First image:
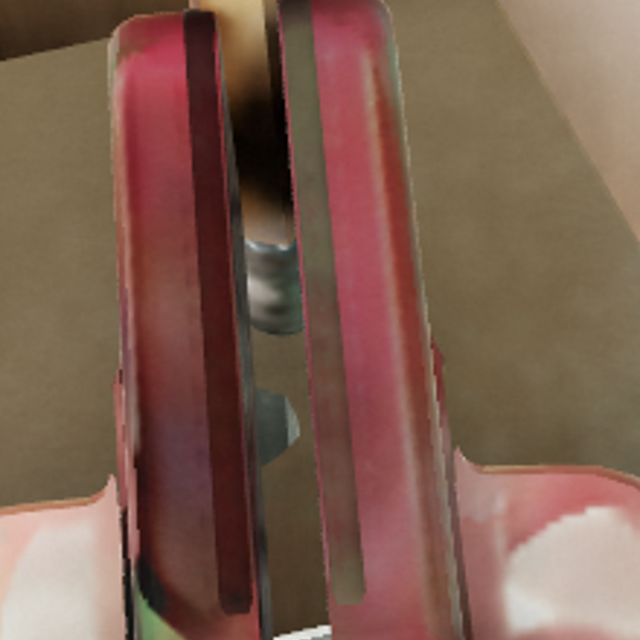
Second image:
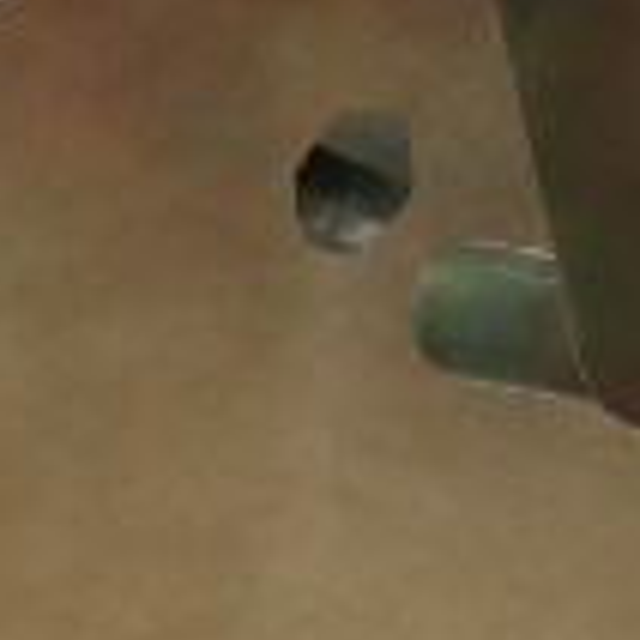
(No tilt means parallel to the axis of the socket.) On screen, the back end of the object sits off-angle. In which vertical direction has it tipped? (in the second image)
Up
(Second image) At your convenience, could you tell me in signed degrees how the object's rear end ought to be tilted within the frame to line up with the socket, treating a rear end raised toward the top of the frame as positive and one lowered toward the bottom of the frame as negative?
-10°
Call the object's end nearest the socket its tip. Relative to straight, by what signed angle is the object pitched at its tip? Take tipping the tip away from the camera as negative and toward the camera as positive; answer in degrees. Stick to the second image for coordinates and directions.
-4°
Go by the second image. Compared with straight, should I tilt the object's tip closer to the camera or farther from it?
Closer to the camera.
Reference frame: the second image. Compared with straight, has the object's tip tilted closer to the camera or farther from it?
Farther from the camera.
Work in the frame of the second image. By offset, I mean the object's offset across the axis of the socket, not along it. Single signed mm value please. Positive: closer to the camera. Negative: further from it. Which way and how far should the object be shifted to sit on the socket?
-1.7
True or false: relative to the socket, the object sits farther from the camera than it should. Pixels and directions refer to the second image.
False
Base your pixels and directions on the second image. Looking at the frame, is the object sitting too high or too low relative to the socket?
Too low
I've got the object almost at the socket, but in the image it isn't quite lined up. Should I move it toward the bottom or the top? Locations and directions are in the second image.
top
